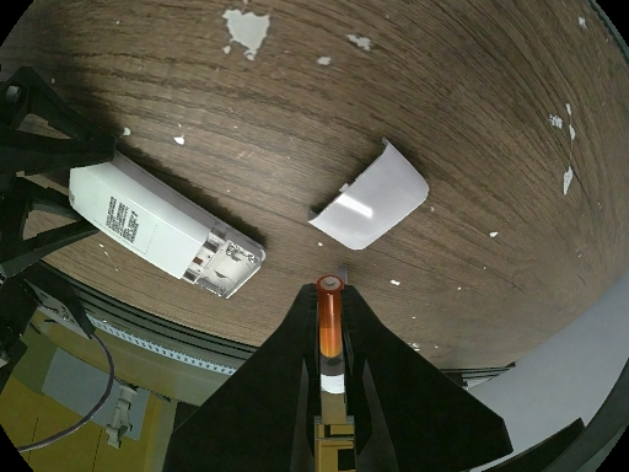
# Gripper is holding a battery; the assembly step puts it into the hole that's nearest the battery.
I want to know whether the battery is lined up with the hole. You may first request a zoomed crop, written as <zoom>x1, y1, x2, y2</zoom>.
<zoom>280, 270, 410, 400</zoom>
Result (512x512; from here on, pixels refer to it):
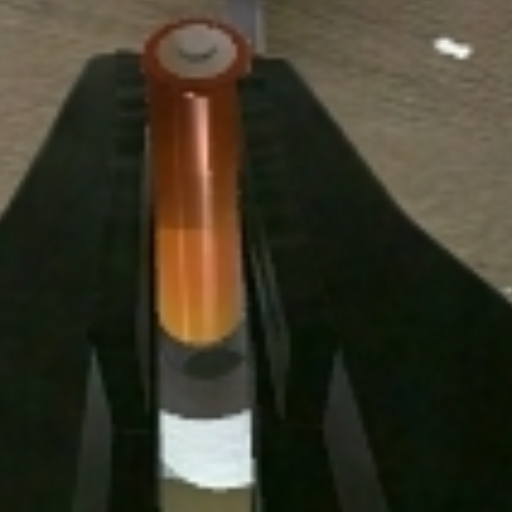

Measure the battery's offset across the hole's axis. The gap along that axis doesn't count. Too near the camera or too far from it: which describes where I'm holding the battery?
Too far from it.

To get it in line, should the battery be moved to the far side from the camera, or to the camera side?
To the camera side, 1.9 mm.

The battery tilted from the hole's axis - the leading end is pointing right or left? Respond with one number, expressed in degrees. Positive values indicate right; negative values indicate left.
-6

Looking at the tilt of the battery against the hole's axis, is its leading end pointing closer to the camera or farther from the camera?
Closer

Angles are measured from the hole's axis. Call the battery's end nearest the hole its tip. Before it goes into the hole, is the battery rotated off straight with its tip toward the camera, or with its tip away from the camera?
It's rotated with its tip toward the camera.
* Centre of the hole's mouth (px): (206, 336)
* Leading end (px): (200, 312)
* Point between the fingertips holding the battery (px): (197, 113)
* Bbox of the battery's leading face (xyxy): [158, 278, 242, 347]
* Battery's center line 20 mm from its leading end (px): (199, 211)
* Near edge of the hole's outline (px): (214, 375)
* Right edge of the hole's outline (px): (249, 327)
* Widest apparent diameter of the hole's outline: 88 px
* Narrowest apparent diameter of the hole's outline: 79 px
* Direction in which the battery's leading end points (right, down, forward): [0.05, 0.86, 0.51]
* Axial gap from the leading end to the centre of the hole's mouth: 3.5 mm
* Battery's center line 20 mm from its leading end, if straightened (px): (186, 240)
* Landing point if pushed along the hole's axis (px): (202, 322)
